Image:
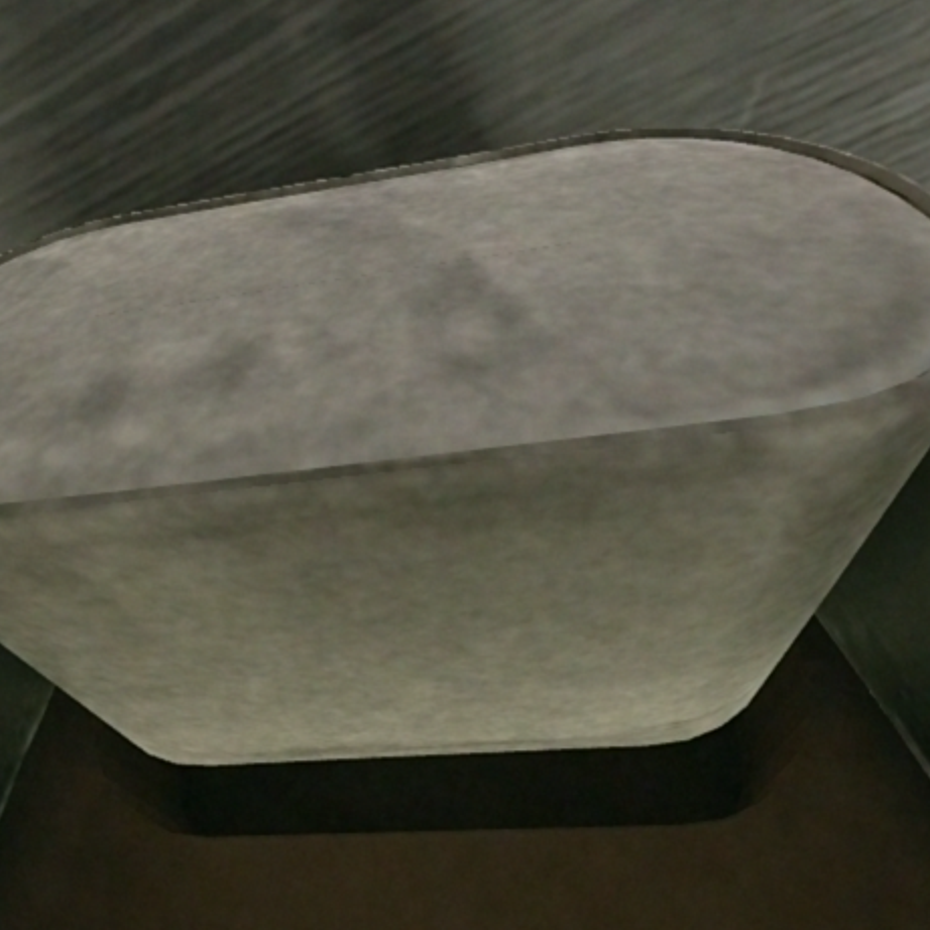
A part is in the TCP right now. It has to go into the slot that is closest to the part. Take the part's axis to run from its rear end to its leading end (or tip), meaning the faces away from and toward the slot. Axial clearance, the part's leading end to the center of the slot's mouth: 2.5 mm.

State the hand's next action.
Move the part 3 mm to the near side. Then slide it straight in.
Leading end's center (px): [405, 586]
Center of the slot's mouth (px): [415, 625]
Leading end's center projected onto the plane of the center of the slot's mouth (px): [408, 597]
